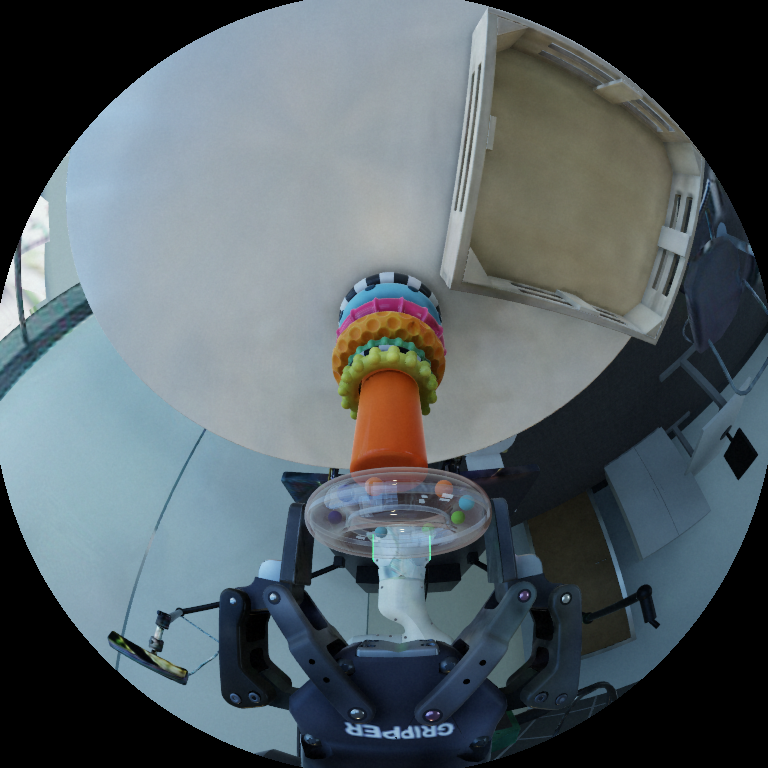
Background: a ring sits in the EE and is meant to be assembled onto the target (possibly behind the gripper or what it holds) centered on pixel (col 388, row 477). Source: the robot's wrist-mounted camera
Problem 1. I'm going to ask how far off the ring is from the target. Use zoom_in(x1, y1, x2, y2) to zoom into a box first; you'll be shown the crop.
zoom_in(280, 410, 510, 640)
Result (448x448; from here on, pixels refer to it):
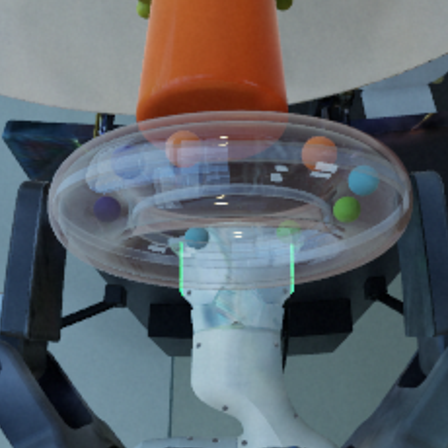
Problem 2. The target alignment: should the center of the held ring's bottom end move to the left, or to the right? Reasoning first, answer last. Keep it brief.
Leading end at [230, 179], target at [212, 130]
Gap along the axis ≈ 14.5 mm
Pushed straight on, it lands at [229, 131]
Its miss has a component of 17.7 px to the right
Scale that way ≈ 3.88 px/mm
Offset = 17.7 / 3.88 = 4.6 mm
Answer: left
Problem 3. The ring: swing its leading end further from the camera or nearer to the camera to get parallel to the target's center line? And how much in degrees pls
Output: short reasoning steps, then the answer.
If it were straight, the ring would be seen about 63° from end-on
It's seen about 67° from end-on
Its rear end leans 67 - 63 = 4° further from the camera, so its leading end points nearer to the camera
Answer: further, 4°
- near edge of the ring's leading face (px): [233, 103]
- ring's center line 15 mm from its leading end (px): [230, 237]
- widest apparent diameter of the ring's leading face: 306 px
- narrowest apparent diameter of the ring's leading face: 121 px
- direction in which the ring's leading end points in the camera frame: [0.01, -0.67, 0.74]
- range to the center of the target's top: 13.8 cm
